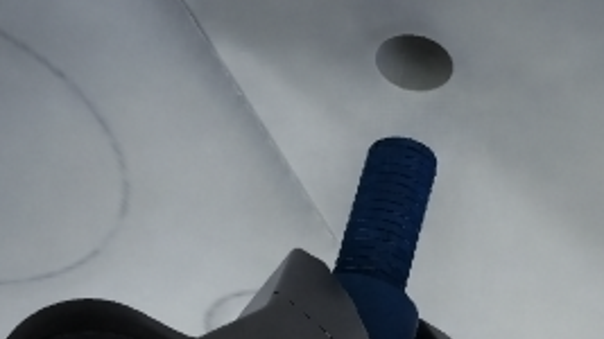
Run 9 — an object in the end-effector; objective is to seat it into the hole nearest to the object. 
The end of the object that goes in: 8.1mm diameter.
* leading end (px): (403, 158)
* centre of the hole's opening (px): (413, 64)
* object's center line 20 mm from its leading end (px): (363, 303)
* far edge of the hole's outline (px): (408, 90)
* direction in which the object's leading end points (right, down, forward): [0.20, -0.81, 0.55]
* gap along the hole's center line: 10.4 mm
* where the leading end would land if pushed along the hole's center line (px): (416, 93)
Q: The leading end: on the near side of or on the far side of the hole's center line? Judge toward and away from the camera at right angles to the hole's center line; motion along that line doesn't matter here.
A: far side
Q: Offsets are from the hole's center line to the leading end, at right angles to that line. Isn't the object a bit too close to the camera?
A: No
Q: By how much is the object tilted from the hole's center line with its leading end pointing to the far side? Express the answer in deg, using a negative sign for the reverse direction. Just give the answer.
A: -5.6
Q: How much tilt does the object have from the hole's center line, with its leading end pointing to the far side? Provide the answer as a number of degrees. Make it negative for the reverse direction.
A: -5.6
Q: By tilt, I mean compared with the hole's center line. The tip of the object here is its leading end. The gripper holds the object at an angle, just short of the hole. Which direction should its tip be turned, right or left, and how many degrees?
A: Left, 3.2 degrees
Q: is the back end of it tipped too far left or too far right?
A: left
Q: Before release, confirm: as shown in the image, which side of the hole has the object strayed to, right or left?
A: Right
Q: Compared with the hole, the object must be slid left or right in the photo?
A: Left
